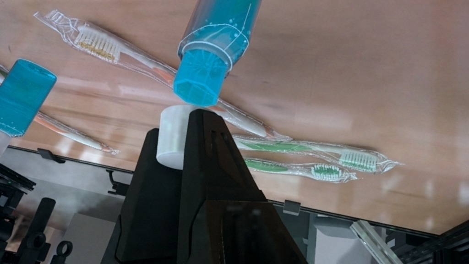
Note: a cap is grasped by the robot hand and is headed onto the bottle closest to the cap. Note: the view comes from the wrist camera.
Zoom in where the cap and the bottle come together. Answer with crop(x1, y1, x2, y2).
crop(130, 80, 230, 180)
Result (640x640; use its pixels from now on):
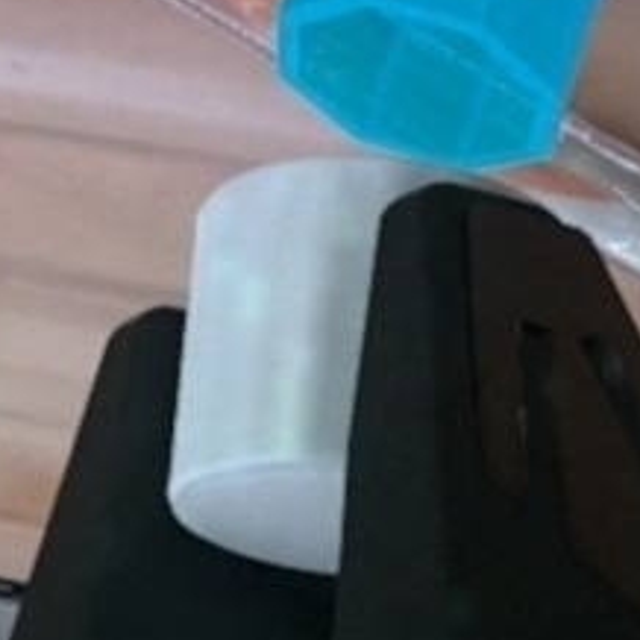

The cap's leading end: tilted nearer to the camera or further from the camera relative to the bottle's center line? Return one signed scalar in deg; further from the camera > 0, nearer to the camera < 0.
-1

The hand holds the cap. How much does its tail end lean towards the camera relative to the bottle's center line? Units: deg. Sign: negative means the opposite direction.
-1

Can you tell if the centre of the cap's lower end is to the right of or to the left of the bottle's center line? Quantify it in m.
right, 0.0017 m

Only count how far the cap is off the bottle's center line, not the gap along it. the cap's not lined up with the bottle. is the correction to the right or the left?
to the left

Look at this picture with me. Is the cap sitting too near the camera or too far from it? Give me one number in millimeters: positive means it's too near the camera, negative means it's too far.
-9.4 mm

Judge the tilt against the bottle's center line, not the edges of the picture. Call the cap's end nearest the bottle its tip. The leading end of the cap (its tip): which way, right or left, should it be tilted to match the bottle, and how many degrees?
Right, 12°

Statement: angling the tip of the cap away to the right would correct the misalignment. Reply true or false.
true

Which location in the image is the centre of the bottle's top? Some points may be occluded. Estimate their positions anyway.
(414, 86)

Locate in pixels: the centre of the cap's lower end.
(390, 239)

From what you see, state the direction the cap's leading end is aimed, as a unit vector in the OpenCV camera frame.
[0.04, -0.92, 0.38]

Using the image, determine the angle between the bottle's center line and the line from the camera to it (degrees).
60 degrees

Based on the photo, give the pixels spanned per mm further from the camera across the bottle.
8.7

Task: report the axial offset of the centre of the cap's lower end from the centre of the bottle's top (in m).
0.0052 m

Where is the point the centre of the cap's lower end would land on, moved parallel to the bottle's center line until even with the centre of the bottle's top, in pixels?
(415, 168)

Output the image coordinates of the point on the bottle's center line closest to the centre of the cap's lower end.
(387, 160)
